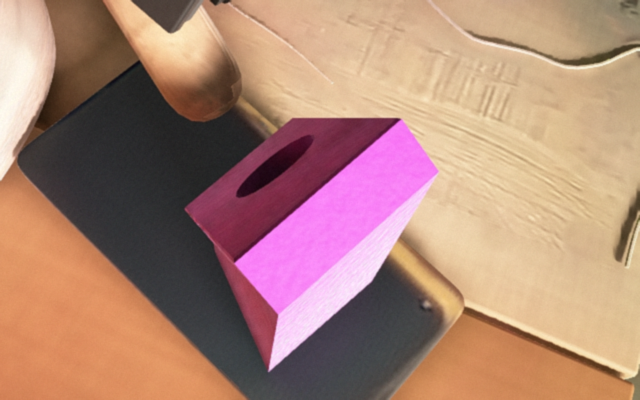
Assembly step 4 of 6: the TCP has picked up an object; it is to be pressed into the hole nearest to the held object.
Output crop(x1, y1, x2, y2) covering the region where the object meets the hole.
crop(130, 40, 340, 250)
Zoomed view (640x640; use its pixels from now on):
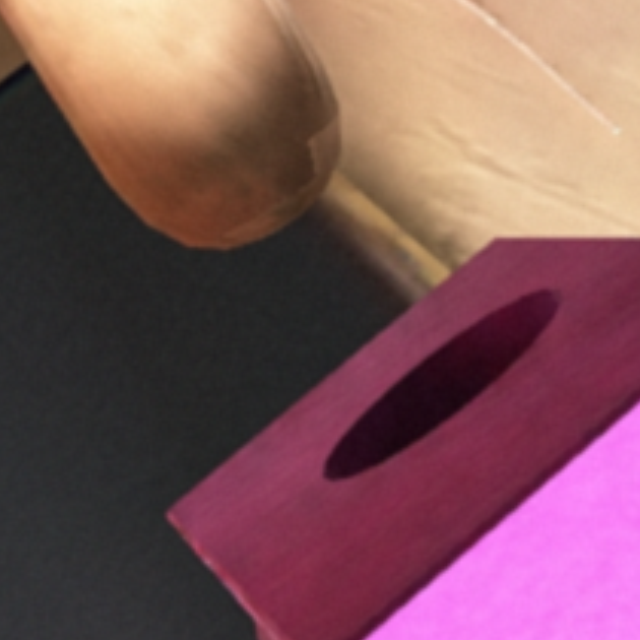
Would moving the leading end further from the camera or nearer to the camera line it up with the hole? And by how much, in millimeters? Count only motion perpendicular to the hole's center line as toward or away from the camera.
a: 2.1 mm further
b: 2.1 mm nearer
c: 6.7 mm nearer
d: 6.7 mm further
c
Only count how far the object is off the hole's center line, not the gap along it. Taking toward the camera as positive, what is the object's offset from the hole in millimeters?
-6.7 mm
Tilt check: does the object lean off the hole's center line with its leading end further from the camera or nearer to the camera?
further
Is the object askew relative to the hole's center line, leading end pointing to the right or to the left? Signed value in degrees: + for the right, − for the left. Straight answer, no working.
-6.4
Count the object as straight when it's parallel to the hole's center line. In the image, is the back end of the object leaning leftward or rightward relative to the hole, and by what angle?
Rightward, 6.4°
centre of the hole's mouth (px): (441, 382)
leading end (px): (279, 222)
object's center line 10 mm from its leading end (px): (220, 128)
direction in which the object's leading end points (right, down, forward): [0.49, 0.81, 0.33]
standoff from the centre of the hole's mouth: 20.0 mm
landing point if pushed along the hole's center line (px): (411, 387)
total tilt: 7.0°
